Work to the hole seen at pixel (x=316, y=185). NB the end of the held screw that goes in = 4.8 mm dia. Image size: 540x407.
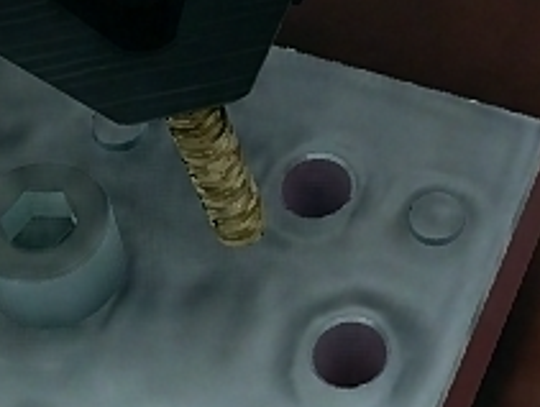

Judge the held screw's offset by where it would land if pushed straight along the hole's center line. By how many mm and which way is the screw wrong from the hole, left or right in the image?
7.1 mm left
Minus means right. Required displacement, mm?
-7.1 mm
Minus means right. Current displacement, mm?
7.1 mm
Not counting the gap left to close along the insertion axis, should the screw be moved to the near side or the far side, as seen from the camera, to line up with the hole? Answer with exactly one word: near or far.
far
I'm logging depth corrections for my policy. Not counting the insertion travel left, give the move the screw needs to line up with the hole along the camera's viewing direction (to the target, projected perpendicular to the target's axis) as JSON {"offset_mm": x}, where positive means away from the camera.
{"offset_mm": 5.6}
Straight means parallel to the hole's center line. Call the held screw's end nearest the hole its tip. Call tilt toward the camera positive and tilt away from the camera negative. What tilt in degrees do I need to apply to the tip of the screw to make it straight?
-2°
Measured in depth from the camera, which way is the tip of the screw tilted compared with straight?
Toward the camera
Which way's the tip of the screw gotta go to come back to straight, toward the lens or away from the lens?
Away
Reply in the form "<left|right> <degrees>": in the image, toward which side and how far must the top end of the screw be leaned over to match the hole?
right 6
